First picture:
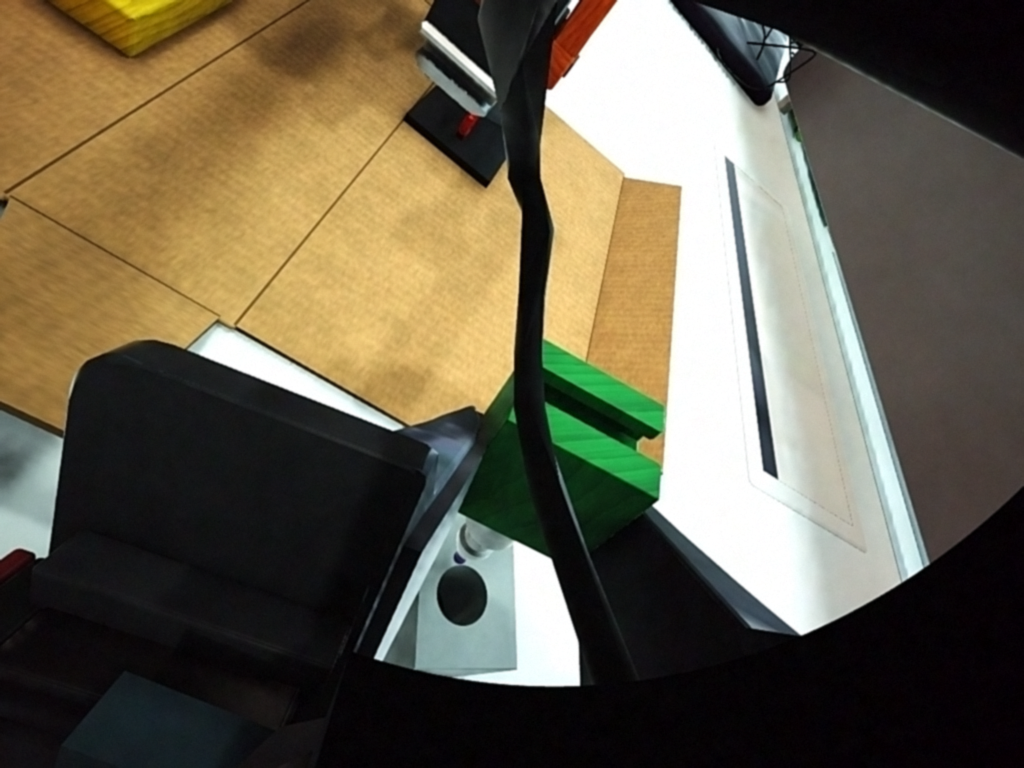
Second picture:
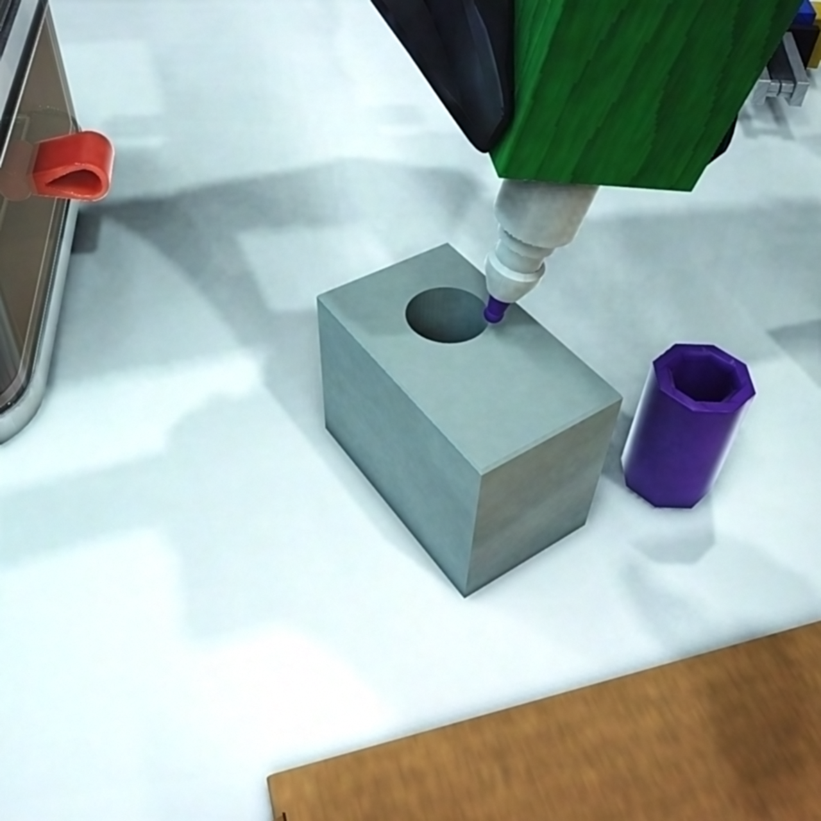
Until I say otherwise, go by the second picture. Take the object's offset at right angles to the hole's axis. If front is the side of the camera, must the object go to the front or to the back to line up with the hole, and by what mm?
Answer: To the back, 4.0 mm.

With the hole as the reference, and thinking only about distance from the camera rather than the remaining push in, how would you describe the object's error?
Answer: Closer to the camera than the target

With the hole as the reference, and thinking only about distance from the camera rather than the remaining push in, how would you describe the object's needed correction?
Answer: Further from the camera

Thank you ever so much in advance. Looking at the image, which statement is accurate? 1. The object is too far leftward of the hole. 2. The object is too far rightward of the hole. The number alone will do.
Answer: 2

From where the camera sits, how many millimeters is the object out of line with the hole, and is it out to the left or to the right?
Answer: 8.0 mm, to the right

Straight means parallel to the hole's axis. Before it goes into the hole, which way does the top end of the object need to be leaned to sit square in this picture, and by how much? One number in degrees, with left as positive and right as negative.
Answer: 12°

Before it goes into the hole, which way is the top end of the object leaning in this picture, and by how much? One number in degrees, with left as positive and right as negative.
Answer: -12°

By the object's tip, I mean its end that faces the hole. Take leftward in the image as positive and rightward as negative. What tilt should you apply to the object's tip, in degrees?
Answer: -12°

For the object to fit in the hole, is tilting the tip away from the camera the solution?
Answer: No

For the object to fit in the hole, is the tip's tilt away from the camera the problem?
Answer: Yes
